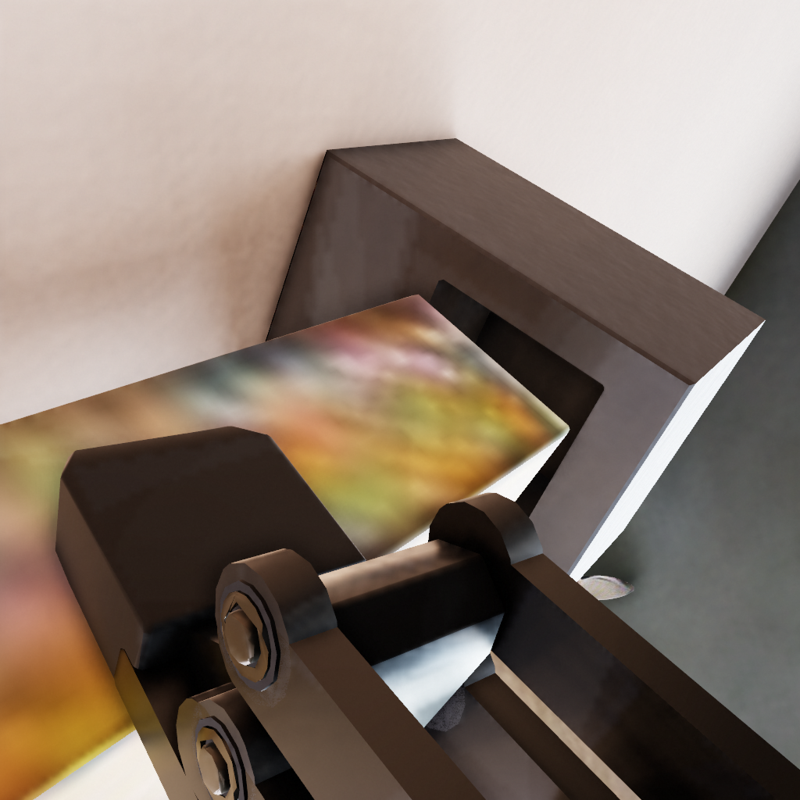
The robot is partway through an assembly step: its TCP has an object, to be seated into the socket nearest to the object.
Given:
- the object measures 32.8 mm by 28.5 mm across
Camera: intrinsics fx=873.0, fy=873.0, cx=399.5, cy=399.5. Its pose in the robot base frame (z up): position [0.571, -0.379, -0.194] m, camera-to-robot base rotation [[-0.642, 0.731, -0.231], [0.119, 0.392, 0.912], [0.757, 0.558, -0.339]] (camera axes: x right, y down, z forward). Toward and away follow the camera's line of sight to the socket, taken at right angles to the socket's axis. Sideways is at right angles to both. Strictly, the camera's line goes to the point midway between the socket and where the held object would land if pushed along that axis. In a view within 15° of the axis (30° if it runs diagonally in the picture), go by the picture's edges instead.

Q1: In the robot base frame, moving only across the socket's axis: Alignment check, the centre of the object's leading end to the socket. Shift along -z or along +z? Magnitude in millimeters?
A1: +z, 0.4 mm
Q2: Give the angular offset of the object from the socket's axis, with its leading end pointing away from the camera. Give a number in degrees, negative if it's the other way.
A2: -1
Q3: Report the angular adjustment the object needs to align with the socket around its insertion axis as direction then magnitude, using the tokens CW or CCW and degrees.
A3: CCW 6
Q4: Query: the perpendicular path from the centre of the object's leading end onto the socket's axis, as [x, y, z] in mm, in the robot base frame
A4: [-0.3, -0.3, 0.4]
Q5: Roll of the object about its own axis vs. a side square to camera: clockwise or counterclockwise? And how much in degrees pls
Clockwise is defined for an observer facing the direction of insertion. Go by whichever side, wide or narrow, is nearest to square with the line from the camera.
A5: counterclockwise, 22 deg
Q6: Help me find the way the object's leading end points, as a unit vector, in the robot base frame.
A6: [-0.75, 0.66, 0.03]
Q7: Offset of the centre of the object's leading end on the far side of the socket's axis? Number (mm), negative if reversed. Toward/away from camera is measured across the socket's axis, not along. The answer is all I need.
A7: 0.6
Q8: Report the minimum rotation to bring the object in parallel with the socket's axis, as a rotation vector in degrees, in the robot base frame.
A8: [-1, -1, -1]
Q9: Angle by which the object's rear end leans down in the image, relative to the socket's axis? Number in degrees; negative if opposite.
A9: -1
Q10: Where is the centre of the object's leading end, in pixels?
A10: (436, 442)
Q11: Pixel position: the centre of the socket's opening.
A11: (474, 420)
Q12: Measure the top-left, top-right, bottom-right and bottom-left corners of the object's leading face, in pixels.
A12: (415, 291), (572, 428), (455, 581), (327, 452)
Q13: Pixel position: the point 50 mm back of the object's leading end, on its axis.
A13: (158, 596)
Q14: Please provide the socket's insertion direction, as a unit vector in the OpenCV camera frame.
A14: [0.56, -0.28, 0.78]
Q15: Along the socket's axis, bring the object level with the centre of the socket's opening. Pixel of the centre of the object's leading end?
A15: (470, 421)
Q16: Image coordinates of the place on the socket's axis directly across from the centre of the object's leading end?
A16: (439, 441)
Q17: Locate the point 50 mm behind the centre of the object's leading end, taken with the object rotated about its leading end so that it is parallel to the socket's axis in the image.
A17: (169, 603)
